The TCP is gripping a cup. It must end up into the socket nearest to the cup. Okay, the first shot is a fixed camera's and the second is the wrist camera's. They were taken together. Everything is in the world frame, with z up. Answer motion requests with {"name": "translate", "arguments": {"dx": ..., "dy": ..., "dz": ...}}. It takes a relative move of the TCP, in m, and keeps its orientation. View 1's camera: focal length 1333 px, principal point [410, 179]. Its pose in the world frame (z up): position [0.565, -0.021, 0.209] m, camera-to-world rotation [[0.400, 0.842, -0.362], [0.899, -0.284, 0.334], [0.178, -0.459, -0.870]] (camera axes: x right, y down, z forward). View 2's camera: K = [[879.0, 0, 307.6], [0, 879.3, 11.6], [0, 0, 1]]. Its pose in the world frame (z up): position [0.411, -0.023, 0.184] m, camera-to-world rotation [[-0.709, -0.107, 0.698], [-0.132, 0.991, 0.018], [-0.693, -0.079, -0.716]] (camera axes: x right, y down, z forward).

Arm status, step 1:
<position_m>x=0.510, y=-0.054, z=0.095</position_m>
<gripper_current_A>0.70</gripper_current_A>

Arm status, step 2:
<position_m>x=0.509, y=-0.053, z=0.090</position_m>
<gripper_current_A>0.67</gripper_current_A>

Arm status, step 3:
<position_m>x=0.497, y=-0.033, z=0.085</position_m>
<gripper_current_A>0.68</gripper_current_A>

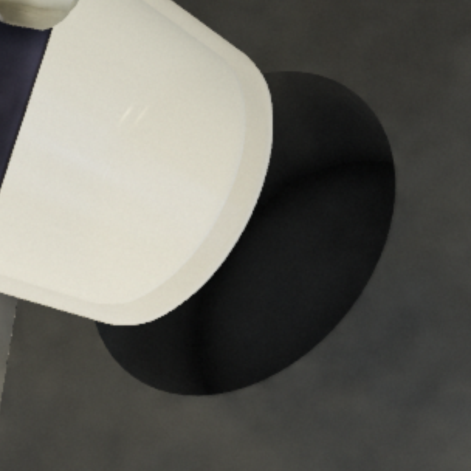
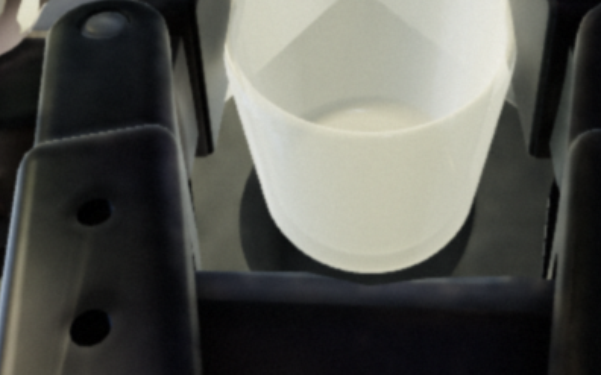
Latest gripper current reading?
0.68 A
